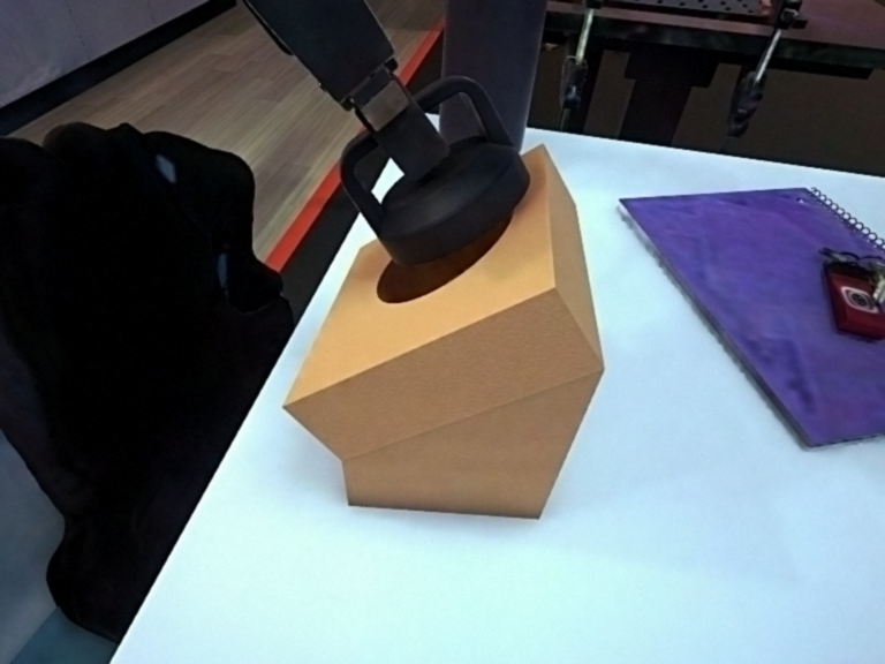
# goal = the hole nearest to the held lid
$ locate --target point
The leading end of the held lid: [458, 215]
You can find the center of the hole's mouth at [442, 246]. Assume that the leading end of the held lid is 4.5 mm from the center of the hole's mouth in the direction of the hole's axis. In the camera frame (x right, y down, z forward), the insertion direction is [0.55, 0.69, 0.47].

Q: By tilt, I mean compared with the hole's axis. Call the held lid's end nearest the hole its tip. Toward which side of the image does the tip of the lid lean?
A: Left

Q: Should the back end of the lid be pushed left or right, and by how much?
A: Left, 2°

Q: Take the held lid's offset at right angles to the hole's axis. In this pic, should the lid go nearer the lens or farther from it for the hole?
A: Nearer

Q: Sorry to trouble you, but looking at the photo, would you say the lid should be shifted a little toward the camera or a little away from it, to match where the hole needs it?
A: toward

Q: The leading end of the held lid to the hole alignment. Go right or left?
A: left

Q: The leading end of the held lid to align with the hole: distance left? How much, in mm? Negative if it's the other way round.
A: 14.5

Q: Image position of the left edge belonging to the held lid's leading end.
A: [392, 258]

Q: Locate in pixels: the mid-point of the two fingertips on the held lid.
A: [428, 159]

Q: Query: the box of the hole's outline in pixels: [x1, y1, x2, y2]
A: [376, 195, 514, 303]

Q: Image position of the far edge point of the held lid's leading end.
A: [442, 196]

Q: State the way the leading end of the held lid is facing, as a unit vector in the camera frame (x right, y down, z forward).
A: [0.51, 0.70, 0.49]

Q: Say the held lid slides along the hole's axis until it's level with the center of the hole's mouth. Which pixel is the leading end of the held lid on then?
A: [462, 222]

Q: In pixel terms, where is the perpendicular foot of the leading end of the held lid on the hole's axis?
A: [436, 239]
